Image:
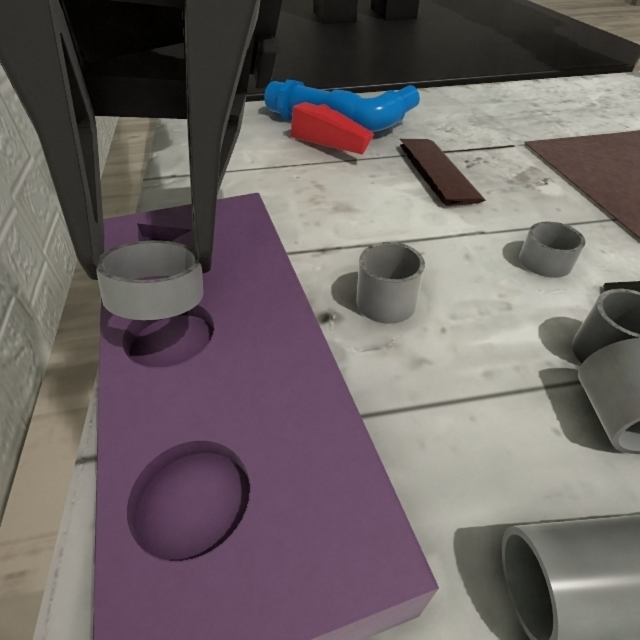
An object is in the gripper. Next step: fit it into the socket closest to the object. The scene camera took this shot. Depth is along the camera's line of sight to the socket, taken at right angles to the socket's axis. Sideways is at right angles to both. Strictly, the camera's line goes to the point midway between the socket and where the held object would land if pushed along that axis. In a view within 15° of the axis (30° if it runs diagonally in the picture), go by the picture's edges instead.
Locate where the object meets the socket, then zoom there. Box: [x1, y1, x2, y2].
[40, 230, 210, 400]
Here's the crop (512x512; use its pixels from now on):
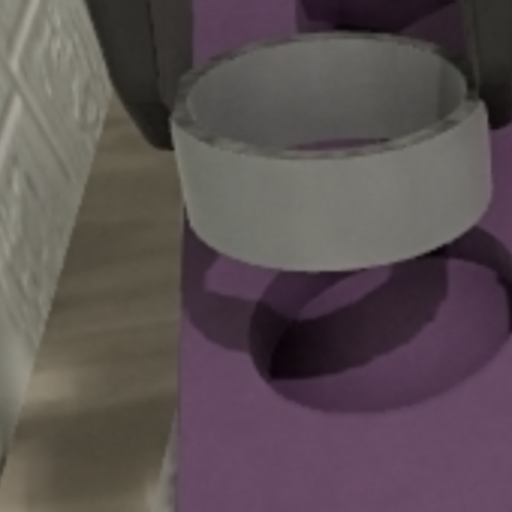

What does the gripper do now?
Tilt the object's tail end 11° left and 10° toward the camera, pivoting on its lower end. Then push it straight in.

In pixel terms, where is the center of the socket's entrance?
(388, 307)

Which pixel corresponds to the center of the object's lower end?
(344, 194)

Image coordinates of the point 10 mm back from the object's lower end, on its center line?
(332, 99)

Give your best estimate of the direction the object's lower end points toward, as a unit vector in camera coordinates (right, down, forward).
[-0.09, 0.84, 0.53]

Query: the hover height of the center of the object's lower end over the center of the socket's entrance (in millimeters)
16 mm

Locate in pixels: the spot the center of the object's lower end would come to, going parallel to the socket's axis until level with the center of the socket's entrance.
(387, 308)
